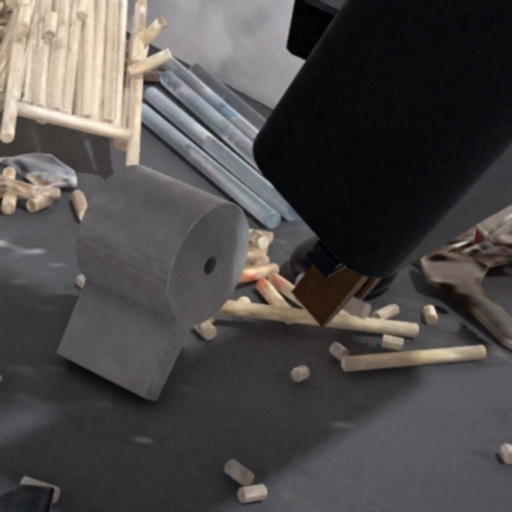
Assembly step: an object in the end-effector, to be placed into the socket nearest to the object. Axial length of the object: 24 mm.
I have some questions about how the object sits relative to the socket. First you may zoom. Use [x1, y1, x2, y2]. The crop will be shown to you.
[150, 130, 440, 420]
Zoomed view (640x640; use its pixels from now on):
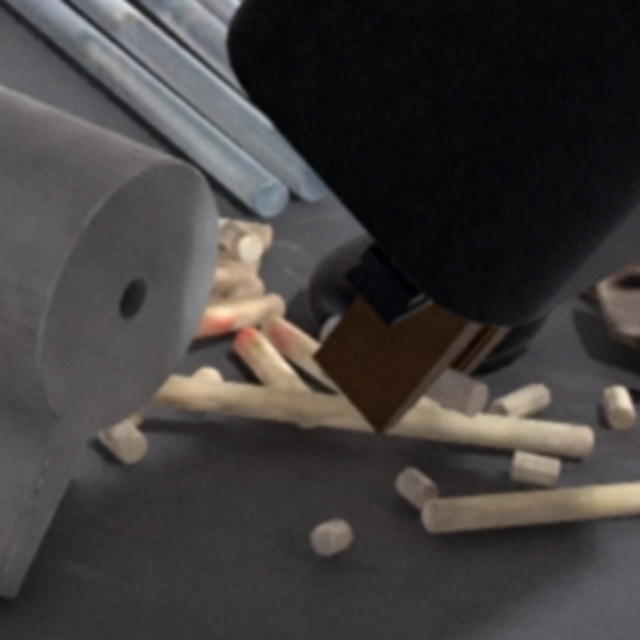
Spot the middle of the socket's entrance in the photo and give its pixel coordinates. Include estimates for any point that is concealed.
x=133, y=298
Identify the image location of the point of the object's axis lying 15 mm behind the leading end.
x=423, y=375
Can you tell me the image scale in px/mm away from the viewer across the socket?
3.9
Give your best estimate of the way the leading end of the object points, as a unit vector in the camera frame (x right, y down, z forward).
[-0.78, -0.37, 0.50]
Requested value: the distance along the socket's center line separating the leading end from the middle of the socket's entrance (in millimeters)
29.1
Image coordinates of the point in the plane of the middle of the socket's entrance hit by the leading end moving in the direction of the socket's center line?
x=152, y=254
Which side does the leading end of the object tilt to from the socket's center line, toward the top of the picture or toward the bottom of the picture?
up
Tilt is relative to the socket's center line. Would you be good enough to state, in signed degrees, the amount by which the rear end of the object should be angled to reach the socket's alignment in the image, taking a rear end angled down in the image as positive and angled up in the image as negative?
-1.7°
